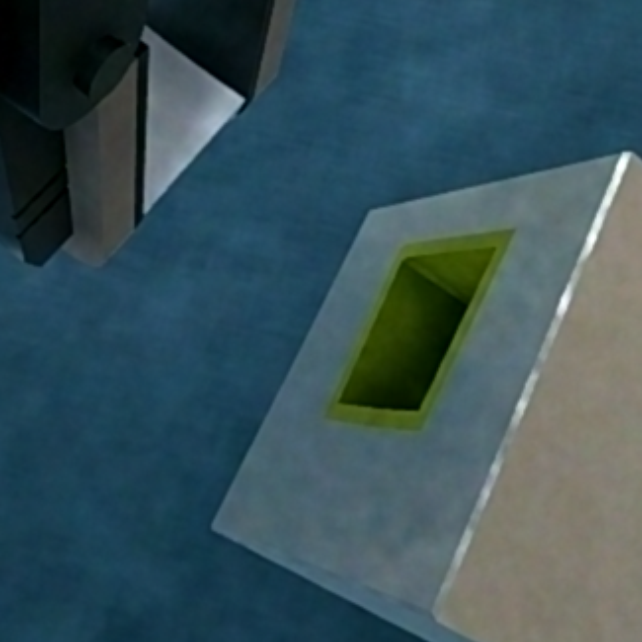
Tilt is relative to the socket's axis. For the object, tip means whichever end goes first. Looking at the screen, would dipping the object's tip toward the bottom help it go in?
No
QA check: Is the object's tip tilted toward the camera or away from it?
The tip is tilted 6° toward the camera.
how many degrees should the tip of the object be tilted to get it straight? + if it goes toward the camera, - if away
-6°
